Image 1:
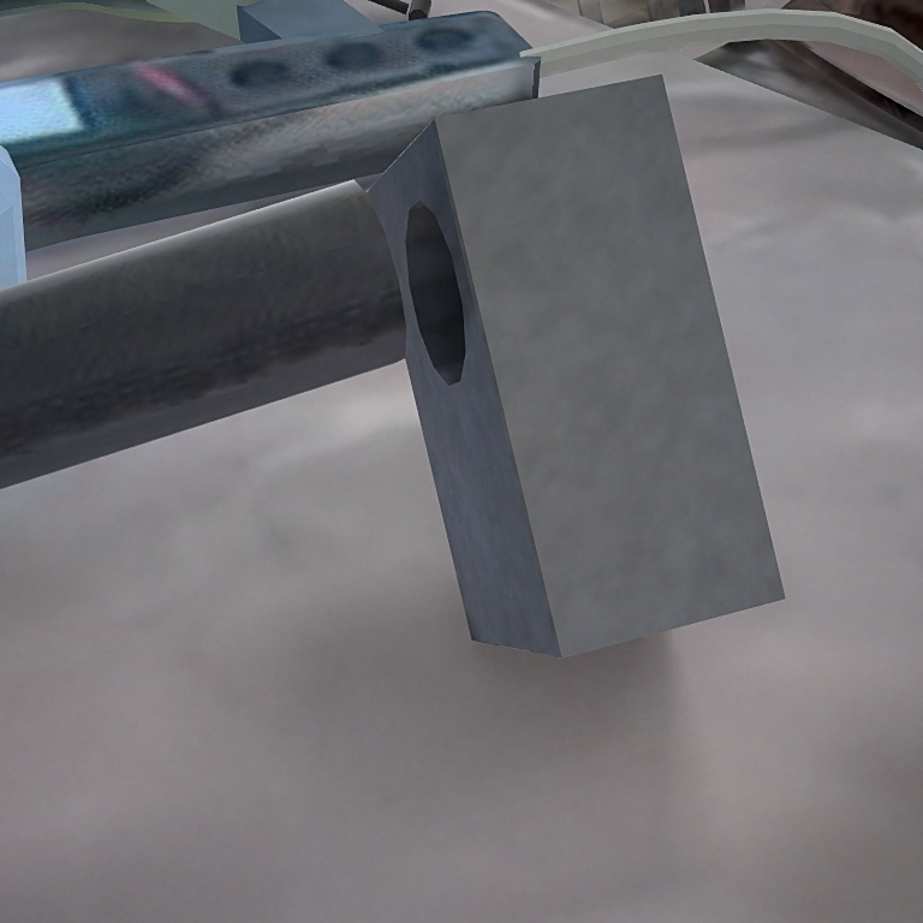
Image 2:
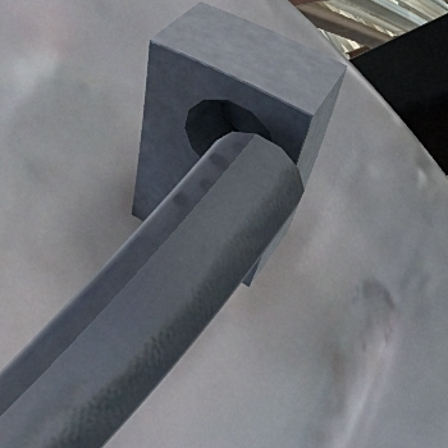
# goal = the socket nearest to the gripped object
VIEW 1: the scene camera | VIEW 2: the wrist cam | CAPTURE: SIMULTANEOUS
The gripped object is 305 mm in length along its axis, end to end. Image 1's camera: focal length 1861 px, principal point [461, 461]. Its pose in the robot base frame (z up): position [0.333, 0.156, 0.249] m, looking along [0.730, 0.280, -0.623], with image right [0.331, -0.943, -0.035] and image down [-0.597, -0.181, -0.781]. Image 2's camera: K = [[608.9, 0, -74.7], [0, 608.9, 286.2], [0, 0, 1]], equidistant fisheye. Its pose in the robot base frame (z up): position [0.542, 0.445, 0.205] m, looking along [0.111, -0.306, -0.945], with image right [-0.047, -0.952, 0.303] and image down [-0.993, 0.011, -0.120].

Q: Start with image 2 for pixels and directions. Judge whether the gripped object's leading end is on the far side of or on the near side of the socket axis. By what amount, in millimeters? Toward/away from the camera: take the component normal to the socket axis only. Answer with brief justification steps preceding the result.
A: Image 2: leading end at [257, 172], socket at [229, 140]
Image 1: leading end at [378, 272], socket at [434, 294]
Let g be the gap along the axis, d the offset away from image 2's camera, and s the offset to the right in image 2
s ≈ 15.8 mm
In image 2 it looks 1.0 mm out along the axis: 0.67 g + 0.75 d - 0.04 s = 1.0
In image 1 it looks 9.2 mm out along the axis: 0.97 g + 0.06 d - 0.23 s = 9.2
Solving: g = 13.9 mm, d = -10.2 mm
=> near side, 10.2 mm

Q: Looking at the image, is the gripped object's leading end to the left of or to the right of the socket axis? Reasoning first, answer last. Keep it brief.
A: Leading end at [257, 172], socket at [229, 140]
Gap along the axis ≈ 13.8 mm
Pushed straight in, it lands at [272, 153]
Its miss has a component of 41.4 px right
Scale that way ≈ 2.62 px/mm
Offset = 41.4 / 2.62 = 15.8 mm
=> right

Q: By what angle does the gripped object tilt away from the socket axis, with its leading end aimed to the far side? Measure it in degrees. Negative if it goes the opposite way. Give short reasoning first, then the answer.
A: If it were straight, the gripped object would be seen about 42° from end-on
It's seen about 48° from end-on
Its rear end leans 48 - 42 = 6° to the far side, so its leading end points to the near side
=> -6
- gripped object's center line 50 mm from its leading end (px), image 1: [115, 354]
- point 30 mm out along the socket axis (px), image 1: [285, 326]
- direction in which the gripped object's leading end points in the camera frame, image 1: [0.93, -0.32, 0.21]
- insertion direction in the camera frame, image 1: [0.95, -0.23, 0.23]
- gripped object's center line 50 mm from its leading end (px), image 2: [186, 262]
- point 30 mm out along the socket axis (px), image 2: [192, 181]
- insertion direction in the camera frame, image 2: [0.72, -0.62, 0.31]
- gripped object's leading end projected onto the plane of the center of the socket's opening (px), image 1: [449, 257]

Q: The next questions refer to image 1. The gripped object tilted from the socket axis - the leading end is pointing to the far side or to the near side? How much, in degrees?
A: 0°

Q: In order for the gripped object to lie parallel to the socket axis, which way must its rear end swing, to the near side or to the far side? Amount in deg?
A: 0°
